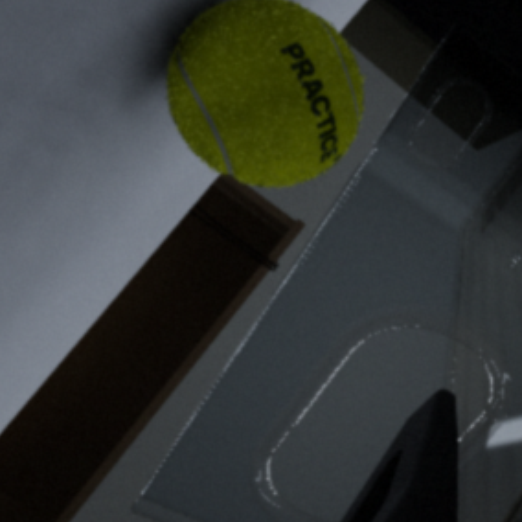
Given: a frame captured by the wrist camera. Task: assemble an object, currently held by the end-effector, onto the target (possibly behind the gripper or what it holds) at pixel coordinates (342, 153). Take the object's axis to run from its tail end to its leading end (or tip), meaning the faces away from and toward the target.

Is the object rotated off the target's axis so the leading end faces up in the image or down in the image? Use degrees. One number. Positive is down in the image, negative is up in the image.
4.5

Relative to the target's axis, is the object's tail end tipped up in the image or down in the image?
Up

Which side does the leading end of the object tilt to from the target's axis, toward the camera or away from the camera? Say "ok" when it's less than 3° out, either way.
ok

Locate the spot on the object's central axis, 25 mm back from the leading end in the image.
(419, 195)

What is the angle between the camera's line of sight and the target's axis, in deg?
88.7

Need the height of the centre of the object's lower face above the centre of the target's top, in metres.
0.0073

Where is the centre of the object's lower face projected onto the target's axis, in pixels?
(357, 165)

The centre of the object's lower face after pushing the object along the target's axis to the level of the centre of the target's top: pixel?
(348, 145)

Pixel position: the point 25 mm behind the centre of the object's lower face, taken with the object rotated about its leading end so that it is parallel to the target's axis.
(416, 199)
